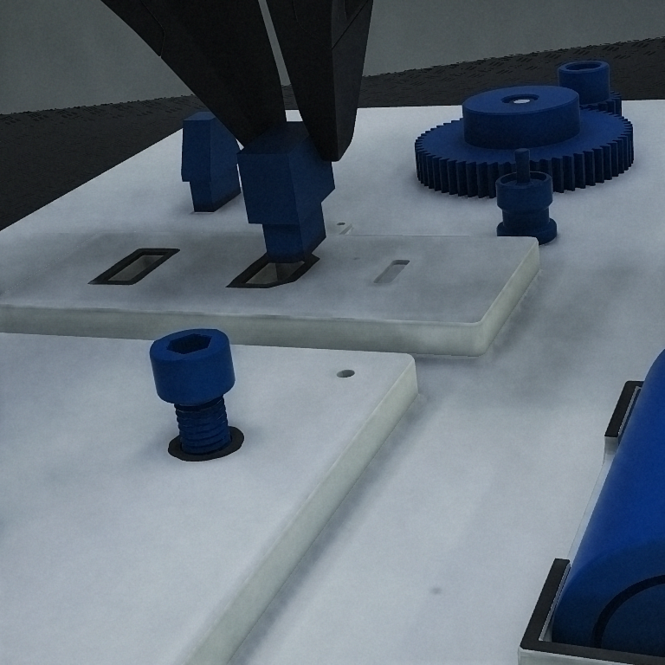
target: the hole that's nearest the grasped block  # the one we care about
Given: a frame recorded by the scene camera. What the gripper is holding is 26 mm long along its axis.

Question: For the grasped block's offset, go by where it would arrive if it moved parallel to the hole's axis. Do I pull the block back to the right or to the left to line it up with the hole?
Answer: left

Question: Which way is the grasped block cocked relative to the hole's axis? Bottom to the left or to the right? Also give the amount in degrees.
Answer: Right, 1°

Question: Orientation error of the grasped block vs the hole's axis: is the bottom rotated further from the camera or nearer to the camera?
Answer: Further

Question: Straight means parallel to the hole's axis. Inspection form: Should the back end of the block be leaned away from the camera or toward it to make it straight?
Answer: The back end should be leaned 4° away from the camera.

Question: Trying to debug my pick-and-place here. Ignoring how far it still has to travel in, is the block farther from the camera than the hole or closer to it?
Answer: Closer

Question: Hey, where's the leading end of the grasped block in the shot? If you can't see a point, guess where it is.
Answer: (299, 247)

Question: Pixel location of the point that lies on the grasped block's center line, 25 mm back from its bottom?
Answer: (282, 141)

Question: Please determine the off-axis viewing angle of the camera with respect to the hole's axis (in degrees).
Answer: 71°

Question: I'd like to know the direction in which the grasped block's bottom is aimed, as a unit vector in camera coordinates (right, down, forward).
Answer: [0.13, 0.89, 0.44]

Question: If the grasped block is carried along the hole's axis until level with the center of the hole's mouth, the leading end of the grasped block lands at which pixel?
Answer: (302, 268)

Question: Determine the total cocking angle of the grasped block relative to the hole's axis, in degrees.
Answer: 4°

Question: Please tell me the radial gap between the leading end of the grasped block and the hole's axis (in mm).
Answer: 6.1 mm
